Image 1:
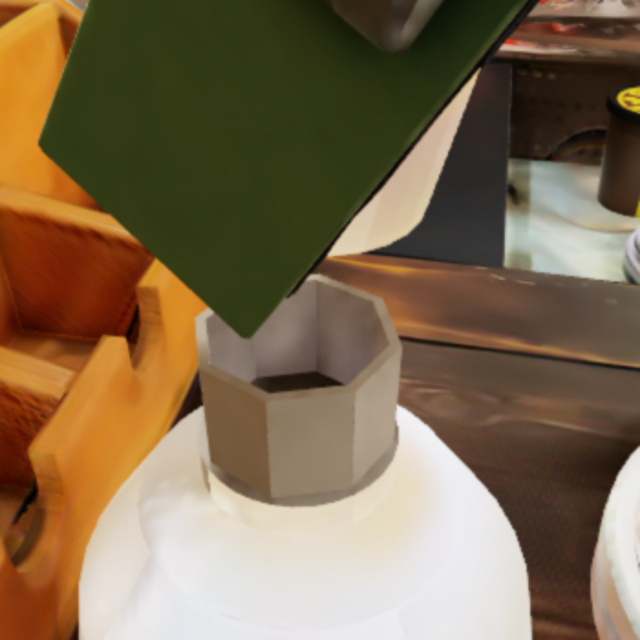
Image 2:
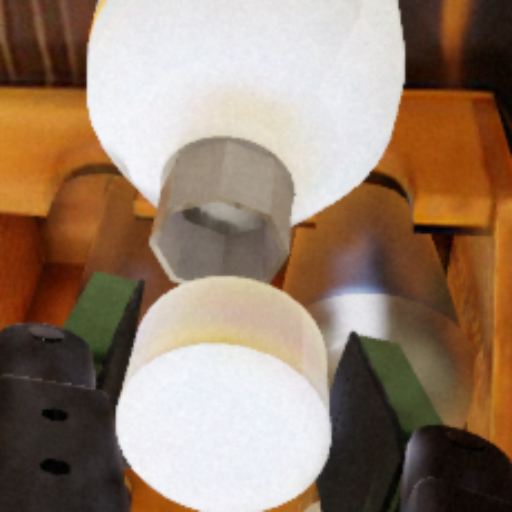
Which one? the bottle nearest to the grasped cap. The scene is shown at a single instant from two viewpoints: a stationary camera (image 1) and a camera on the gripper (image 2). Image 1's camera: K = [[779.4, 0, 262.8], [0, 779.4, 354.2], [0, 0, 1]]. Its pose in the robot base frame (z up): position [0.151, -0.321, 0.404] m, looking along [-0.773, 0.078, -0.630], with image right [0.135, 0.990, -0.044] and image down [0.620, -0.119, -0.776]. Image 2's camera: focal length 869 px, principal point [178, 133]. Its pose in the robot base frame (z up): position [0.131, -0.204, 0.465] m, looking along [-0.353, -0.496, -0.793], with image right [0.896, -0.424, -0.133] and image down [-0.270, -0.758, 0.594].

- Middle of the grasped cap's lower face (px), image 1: [275, 159]
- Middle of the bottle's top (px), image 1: [295, 331]
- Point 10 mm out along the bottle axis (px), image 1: [293, 266]
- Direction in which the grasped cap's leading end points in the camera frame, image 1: [-0.18, 0.71, 0.68]
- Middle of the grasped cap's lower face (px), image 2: [229, 357]
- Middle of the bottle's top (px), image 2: [218, 248]
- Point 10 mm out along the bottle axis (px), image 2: [213, 286]
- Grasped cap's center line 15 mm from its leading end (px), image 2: [223, 417]
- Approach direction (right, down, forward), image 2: [0.13, -0.59, 0.79]
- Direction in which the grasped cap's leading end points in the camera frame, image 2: [0.12, -0.39, 0.91]
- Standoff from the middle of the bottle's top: 26 mm
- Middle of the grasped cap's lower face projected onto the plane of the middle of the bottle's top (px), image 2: [241, 252]
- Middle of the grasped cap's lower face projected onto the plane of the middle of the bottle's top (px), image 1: [282, 351]
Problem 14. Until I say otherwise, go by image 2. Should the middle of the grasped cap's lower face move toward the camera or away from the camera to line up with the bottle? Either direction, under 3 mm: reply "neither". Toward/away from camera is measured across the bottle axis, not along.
neither
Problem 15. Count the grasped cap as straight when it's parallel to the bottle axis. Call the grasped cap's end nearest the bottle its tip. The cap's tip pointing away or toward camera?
away
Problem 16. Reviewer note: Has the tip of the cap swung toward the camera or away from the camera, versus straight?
The tip has swung 14° away from the camera.
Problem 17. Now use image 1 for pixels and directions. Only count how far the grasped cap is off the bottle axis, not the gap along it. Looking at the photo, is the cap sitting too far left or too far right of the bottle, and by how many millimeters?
Too far left, 2 mm
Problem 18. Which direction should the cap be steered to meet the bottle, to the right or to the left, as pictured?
It should be steered to the right.
